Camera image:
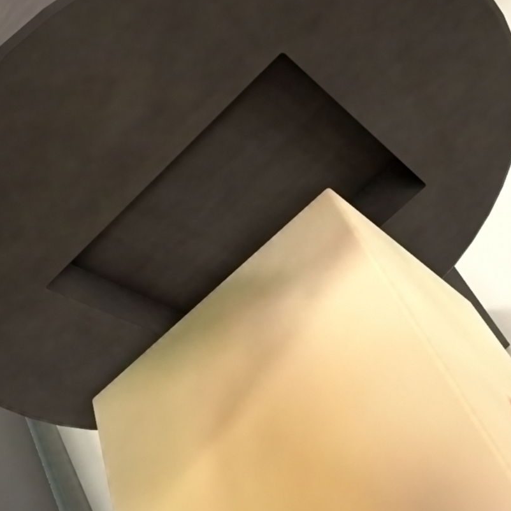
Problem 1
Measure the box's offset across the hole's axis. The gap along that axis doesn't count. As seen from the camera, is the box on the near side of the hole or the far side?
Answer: far

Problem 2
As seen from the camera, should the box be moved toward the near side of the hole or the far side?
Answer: near

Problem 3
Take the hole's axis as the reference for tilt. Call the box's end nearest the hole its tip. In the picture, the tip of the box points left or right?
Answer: right

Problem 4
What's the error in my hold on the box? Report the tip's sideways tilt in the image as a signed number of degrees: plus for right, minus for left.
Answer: 3°

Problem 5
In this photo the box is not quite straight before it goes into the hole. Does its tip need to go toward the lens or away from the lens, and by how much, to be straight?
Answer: Toward the lens, 4°

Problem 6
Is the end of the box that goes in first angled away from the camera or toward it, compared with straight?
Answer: away
